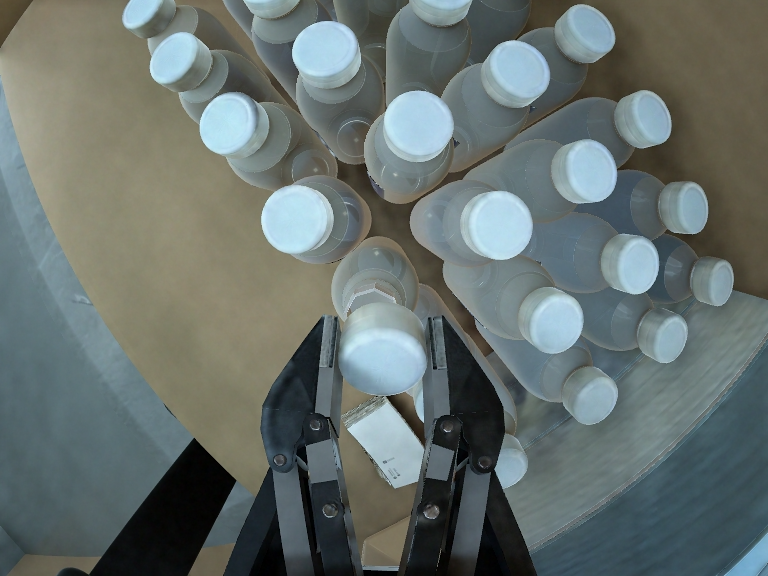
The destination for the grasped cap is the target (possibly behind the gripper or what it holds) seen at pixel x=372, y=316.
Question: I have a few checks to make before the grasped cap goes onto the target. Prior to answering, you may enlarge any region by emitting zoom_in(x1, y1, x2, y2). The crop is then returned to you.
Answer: zoom_in(300, 270, 470, 440)
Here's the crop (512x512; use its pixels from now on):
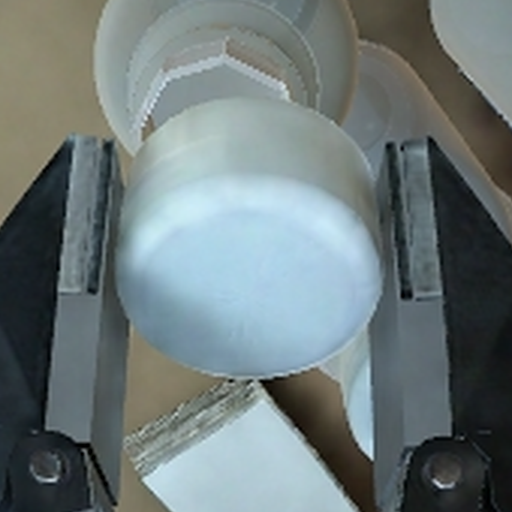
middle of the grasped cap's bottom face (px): (250, 199)
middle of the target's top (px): (217, 140)
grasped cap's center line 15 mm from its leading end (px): (249, 277)
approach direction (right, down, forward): [0.00, -0.19, 0.98]
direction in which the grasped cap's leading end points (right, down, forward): [0.01, -0.50, 0.87]
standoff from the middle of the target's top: 28.1 mm
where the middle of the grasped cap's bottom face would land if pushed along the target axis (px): (250, 140)
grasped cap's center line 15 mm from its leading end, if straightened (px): (249, 241)
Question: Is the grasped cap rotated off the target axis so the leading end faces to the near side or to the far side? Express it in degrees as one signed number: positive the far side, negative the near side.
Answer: -19
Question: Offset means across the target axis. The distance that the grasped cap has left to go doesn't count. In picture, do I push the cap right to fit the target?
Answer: No
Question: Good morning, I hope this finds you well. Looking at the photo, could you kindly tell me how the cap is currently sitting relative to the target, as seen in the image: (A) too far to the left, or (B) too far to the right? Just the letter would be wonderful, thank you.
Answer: B
